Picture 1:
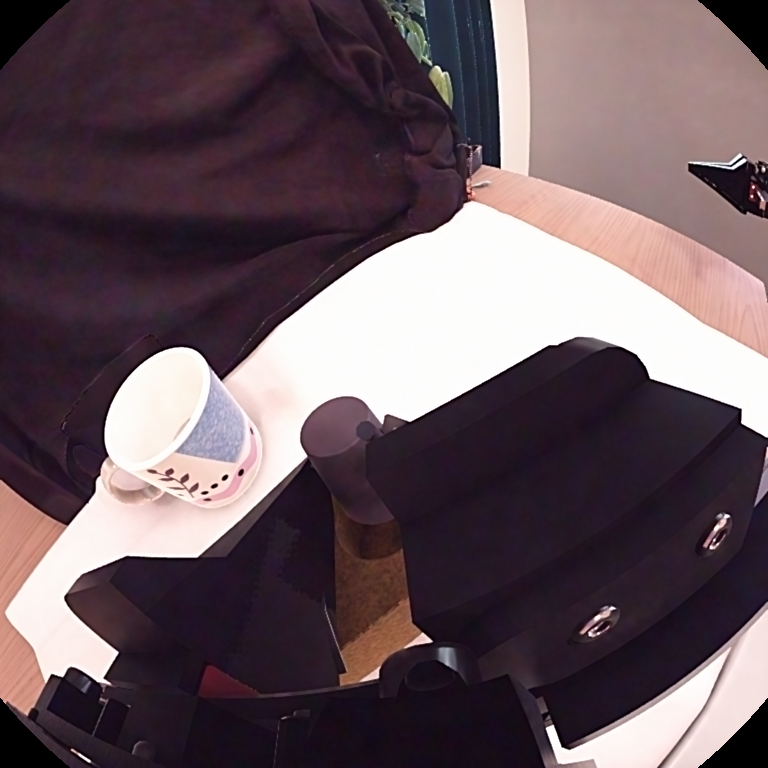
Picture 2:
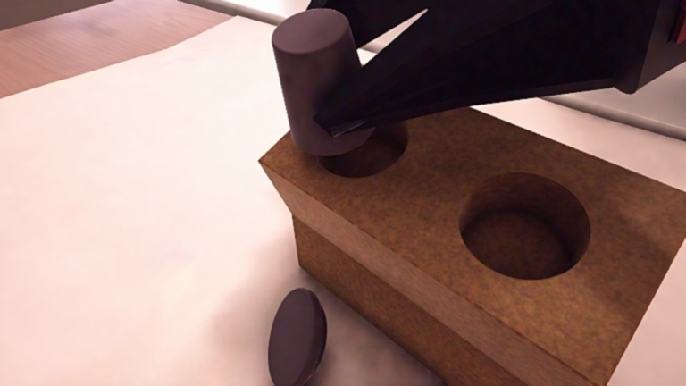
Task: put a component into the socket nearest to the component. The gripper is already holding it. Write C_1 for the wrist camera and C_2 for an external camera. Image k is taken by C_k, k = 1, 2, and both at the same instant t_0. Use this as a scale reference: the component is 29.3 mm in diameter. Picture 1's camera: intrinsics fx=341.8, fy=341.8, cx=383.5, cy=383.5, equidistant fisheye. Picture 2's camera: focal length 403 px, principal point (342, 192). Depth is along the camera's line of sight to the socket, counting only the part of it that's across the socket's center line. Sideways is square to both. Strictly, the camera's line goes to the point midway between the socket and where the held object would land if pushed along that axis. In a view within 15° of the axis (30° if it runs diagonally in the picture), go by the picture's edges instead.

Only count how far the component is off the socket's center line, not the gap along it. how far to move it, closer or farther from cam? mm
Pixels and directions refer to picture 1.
closer, 4.5 mm

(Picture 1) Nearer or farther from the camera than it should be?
farther

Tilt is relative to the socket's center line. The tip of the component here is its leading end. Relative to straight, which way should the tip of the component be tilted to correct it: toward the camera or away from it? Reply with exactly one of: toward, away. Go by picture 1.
toward

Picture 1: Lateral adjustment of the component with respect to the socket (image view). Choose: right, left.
Left

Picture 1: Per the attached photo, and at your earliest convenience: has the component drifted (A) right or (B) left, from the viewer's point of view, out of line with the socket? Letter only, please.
A

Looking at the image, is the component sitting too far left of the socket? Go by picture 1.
No
